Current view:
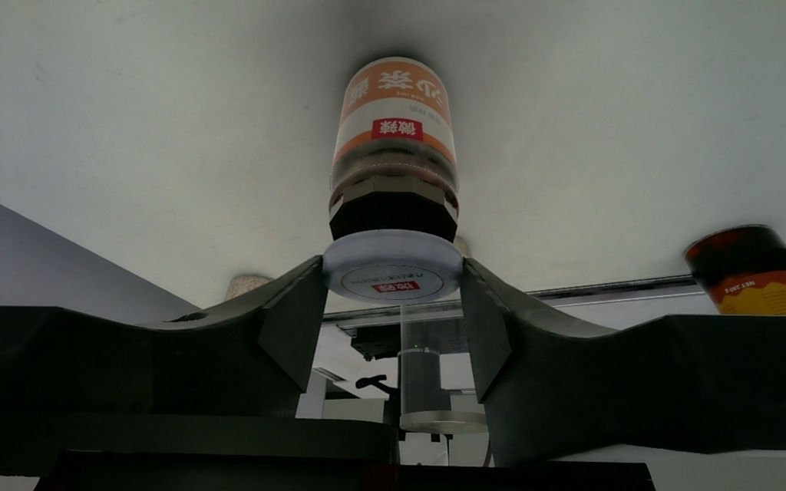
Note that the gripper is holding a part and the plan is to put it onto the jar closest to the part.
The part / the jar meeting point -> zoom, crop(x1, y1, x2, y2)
crop(330, 120, 580, 370)
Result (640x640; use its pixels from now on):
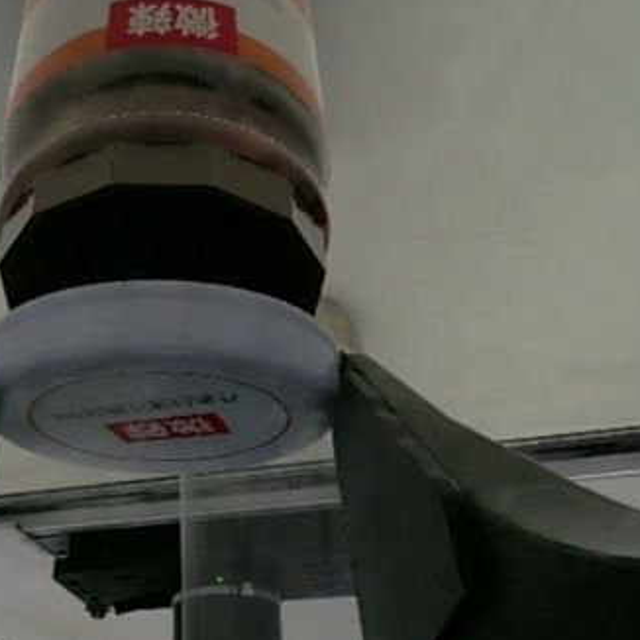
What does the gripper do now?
Tilt the part's rear end 8 degrees toward the camera, pivoting on its leading end. Move the part 11.6 mm toward the camera. Then guide it straight on.
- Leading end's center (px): (160, 364)
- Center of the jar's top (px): (161, 294)
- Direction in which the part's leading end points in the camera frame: [0.01, -0.90, 0.44]
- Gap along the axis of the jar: 6.9 mm
